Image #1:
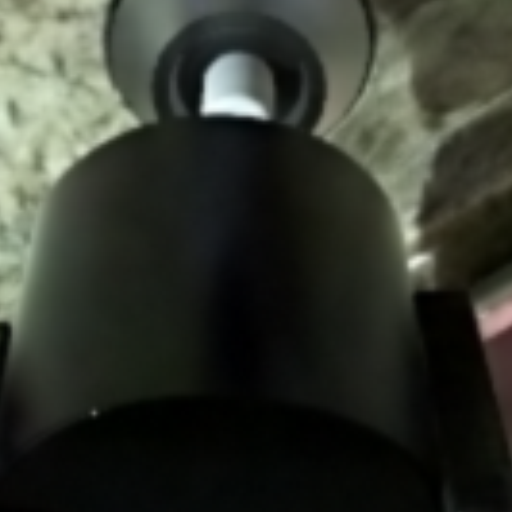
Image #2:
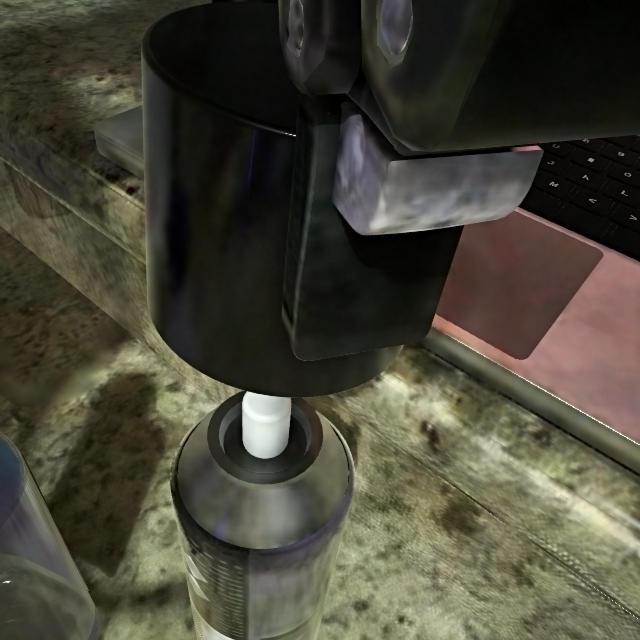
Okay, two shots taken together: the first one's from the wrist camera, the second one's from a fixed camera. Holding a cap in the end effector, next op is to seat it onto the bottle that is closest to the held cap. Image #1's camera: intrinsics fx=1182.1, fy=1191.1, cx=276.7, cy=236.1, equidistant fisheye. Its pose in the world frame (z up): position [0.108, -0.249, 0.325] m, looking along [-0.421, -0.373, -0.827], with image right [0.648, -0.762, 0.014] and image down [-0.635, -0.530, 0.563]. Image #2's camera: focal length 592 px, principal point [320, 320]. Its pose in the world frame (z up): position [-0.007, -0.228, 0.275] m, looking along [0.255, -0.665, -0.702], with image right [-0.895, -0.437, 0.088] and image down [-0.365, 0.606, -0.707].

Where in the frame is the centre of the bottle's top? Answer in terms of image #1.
[237, 131]

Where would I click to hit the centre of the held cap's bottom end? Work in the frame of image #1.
[217, 271]

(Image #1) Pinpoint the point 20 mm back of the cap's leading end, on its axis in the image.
[216, 378]

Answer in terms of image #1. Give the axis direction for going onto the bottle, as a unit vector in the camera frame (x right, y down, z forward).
[-0.01, -0.56, 0.83]

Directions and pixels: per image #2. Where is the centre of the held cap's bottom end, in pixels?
[282, 297]

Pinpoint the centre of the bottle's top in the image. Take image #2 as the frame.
[267, 399]

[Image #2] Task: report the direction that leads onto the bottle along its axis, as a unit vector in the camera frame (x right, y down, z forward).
[-0.09, 0.71, 0.70]

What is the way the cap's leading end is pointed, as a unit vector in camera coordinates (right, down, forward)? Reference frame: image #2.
[-0.17, 0.73, 0.67]

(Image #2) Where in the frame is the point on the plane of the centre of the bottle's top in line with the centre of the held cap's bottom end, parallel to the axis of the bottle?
[275, 405]

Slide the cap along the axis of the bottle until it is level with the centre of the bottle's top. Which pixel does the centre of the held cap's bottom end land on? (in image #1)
[223, 140]

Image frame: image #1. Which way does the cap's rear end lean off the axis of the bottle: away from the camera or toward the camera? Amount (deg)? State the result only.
Away, 5°

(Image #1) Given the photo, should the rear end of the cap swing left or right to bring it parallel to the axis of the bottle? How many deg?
Left, 1°

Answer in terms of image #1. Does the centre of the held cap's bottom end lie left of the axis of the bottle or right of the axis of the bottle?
Left

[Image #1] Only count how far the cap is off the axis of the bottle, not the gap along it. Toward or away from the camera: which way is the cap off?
Away from the camera

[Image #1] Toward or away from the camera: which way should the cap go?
Toward the camera
